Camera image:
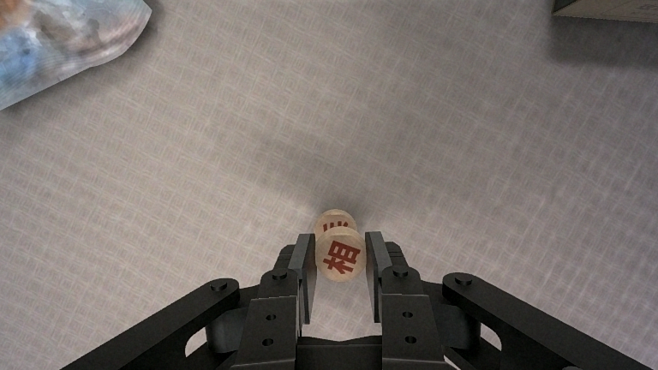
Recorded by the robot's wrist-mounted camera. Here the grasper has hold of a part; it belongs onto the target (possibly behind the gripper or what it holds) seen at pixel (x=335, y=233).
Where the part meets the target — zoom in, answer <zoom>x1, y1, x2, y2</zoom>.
<zoom>290, 180, 400, 290</zoom>
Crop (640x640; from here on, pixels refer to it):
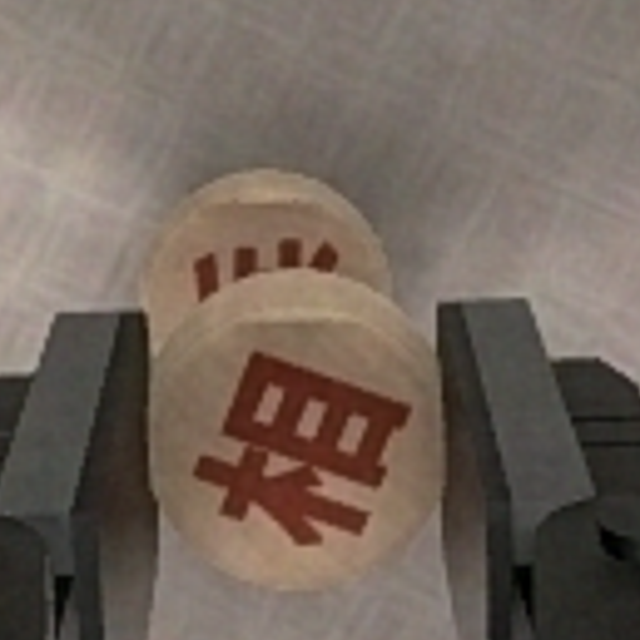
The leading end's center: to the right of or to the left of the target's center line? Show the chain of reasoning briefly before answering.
Leading end at (296, 400), target at (265, 310)
Gap along the axis ≈ 28.7 mm
Pushed straight on, it lands at (291, 310)
Its miss has a component of 25.5 px to the right
Scale that way ≈ 10.49 px/mm
Offset = 25.5 / 10.49 = 2.4 mm
So: right
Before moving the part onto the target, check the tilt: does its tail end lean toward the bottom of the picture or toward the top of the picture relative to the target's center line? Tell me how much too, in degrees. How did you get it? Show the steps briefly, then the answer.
Leading end at (296, 400)
10 mm back along its center line: (297, 452)
If it were straight, that would be at (299, 439)
The difference has a component of 12.9 px toward the bottom of the picture
At about 12.68 px/mm, that's 12.9 / 12.68 = 1.0 mm
Its tail end leans asin(1.0 / 10) = 6° that way, so its leading end points toward the top of the picture
So: 6° down
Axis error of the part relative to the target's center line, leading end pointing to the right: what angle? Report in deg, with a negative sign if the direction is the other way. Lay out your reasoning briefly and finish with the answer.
Leading end at (296, 400)
10 mm back along its center line: (297, 452)
If it were straight, that would be at (299, 439)
The difference has a component of 1.6 px to the left
At about 13.09 px/mm, that's 1.6 / 13.09 = 0.1 mm
Its tail end leans asin(0.1 / 10) = 1° that way, so its leading end points to the right
So: +1
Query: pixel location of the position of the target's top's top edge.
(266, 190)
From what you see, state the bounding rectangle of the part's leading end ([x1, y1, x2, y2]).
[152, 263, 441, 533]
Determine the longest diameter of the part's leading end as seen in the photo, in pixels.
289
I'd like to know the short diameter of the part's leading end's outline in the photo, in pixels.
268
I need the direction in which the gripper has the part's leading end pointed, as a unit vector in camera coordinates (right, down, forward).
[0.03, -0.22, 0.98]
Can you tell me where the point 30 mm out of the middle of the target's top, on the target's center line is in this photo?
(266, 405)
